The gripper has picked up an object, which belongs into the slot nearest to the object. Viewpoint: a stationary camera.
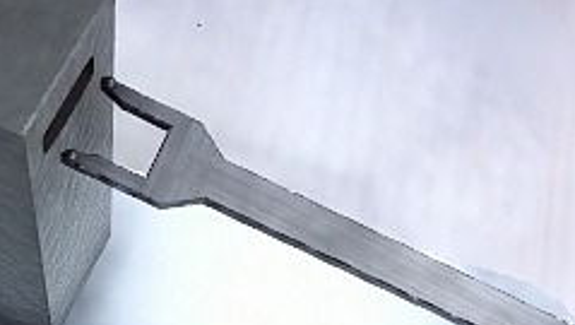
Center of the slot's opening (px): (69, 105)
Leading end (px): (81, 117)
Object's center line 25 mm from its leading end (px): (219, 182)
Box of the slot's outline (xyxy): [42, 56, 94, 153]
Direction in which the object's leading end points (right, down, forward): [-0.91, -0.42, -0.06]
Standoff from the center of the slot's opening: 2.0 mm
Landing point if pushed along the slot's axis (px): (70, 112)
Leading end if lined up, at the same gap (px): (80, 110)
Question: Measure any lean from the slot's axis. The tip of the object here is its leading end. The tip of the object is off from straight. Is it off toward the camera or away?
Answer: toward
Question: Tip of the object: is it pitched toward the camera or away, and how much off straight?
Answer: Toward, 4.6°
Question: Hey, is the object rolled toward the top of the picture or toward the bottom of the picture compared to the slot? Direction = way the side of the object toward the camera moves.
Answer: Down
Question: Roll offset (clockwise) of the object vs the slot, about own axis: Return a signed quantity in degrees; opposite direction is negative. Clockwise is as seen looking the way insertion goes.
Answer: -9.2
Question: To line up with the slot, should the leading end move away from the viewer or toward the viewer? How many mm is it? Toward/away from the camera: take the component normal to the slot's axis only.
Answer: 2.1 mm toward
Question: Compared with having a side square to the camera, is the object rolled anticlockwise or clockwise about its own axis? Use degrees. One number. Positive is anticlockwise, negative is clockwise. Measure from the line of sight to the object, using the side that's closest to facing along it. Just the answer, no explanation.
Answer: -23.2
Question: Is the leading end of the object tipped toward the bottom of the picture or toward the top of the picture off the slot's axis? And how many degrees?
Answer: 2.7° up
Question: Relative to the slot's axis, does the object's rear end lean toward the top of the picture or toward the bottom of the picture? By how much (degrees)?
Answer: 2.7° down
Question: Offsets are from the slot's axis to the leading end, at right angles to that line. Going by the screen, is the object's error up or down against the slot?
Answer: The error is down on the screen.
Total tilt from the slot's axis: 5.3°
